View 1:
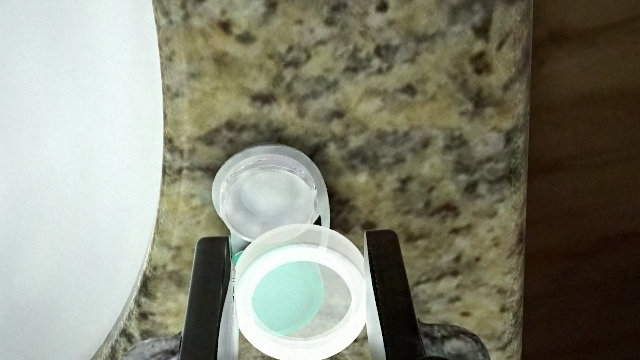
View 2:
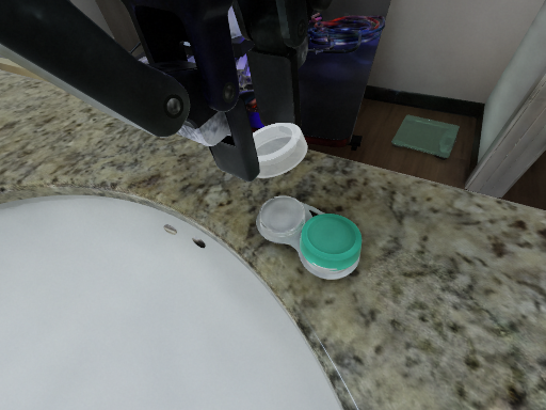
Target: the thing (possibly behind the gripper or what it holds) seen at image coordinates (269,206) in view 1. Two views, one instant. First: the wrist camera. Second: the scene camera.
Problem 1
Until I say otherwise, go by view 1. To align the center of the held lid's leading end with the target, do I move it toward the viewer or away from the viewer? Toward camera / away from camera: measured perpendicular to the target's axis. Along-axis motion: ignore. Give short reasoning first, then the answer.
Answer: View 1: leading end at (301, 286), target at (269, 206)
View 2: leading end at (275, 155), target at (281, 213)
Let g be the gap along the axis, d the offset away from view 1's camera, and s the offset to the right in view 1
s ≈ 5.7 mm
In view 1 it looks 18.9 mm out along the axis: 0.6 g + 0.8 d - 0.02 s = 18.9
In view 2 it looks 27.8 mm out along the axis: 0.6 g - 0.49 d + 0.63 s = 27.8
Solving: g = 37.1 mm, d = -4.0 mm
=> Away
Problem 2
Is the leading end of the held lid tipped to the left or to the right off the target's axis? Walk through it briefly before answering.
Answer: Leading end at (301, 286)
10 mm back along its center line: (302, 309)
If it were straight, that would be at (305, 317)
The difference has a component of 2.5 px to the left
At about 4.6 px/mm, that's 2.5 / 4.6 = 0.5 mm
Its tail end leans asin(0.5 / 10) = 3° that way, so its leading end points to the right
=> Right
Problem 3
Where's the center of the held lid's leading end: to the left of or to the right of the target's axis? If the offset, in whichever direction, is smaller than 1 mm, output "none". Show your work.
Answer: Leading end at (301, 286), target at (269, 206)
Gap along the axis ≈ 36.9 mm
Pushed straight on, it lands at (288, 192)
Its miss has a component of 21.0 px to the right
Scale that way ≈ 3.65 px/mm
Offset = 21.0 / 3.65 = 5.8 mm
=> Right
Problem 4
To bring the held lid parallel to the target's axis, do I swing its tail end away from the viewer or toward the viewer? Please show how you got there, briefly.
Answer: If it were straight, the held lid would be seen about 44° from end-on
It's seen about 29° from end-on
Its tail end leans 44 - 29 = 15° toward the viewer, so its leading end points away from the viewer
=> Away
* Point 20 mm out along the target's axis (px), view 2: (278, 189)
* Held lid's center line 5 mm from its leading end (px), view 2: (271, 147)
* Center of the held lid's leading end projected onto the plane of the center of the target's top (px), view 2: (281, 203)
